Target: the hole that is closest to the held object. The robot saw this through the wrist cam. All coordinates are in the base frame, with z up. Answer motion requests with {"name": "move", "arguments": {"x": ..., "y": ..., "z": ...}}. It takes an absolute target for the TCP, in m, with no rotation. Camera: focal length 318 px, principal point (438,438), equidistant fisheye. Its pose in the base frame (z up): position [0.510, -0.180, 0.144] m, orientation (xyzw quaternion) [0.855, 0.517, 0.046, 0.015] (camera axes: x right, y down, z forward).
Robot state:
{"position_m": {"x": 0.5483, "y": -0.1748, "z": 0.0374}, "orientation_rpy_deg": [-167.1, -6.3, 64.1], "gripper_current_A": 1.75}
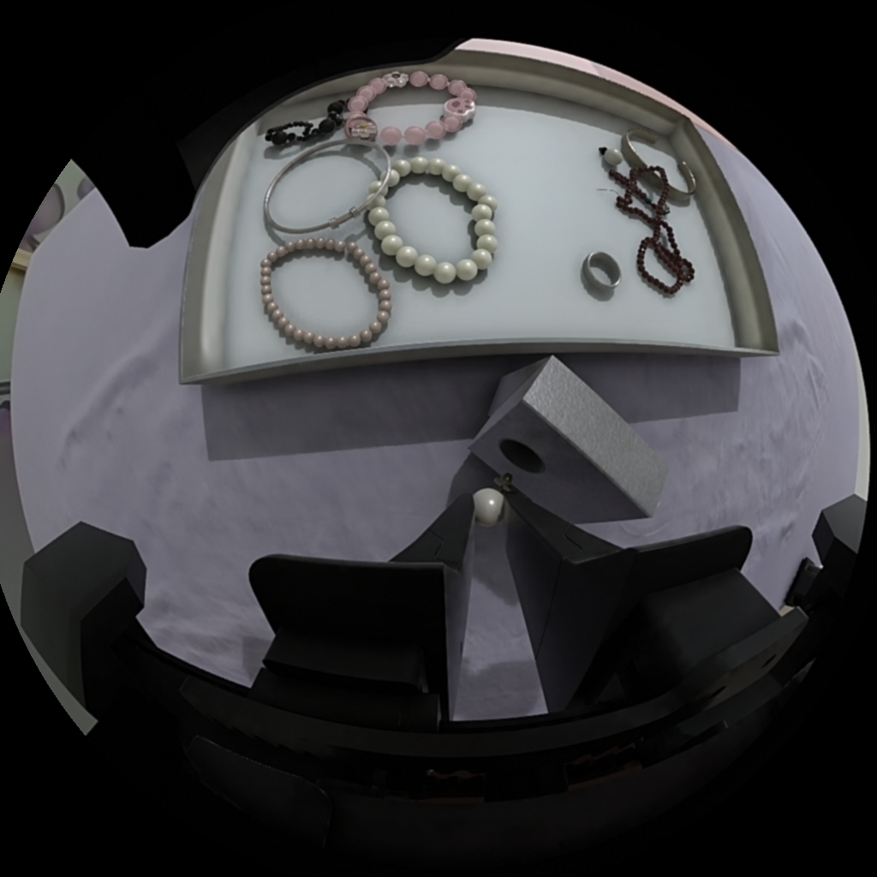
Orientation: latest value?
[-167.1, -6.3, 64.1]

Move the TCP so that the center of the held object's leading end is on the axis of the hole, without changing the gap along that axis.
{"name": "move", "arguments": {"x": 0.5454, "y": -0.1738, "z": 0.0429}}
